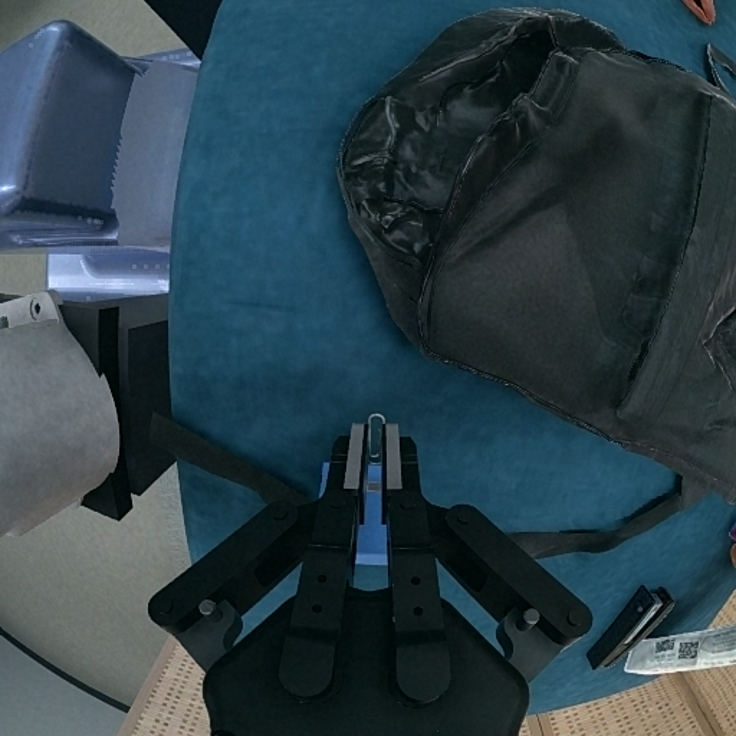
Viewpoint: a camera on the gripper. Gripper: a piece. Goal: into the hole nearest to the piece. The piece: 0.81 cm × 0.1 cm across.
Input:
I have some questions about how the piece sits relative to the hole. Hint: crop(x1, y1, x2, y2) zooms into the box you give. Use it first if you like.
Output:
crop(280, 370, 430, 520)
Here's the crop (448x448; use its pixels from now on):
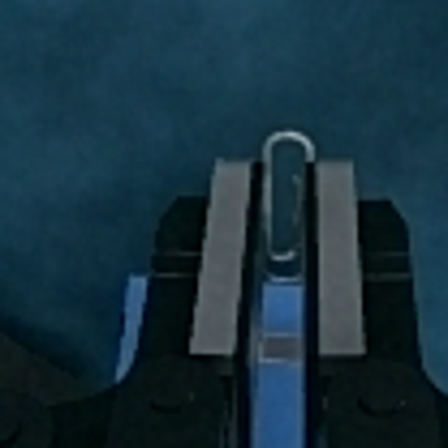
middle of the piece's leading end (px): (284, 282)
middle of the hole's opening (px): (293, 349)
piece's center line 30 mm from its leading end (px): (285, 132)
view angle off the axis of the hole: 25°
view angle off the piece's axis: 43°
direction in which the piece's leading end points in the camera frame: [0.01, 0.85, 0.52]
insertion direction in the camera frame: [-0.01, 0.69, 0.72]
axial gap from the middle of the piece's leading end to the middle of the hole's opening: 28 mm
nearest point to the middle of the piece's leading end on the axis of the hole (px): (299, 272)
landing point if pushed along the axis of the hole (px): (280, 358)
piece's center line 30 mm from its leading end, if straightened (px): (290, 173)

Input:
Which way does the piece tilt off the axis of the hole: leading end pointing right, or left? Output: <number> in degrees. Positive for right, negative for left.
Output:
2

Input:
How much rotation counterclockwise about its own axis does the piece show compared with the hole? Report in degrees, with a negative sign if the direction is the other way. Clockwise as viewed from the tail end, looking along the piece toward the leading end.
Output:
1

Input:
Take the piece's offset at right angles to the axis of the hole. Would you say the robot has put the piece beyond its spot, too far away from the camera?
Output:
No

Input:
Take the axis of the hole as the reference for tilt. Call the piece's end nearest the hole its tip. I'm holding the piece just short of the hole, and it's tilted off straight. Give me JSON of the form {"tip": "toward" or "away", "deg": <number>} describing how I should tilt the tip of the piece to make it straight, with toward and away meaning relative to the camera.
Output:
{"tip": "away", "deg": 14}

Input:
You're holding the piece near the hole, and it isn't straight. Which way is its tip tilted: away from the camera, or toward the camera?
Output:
toward
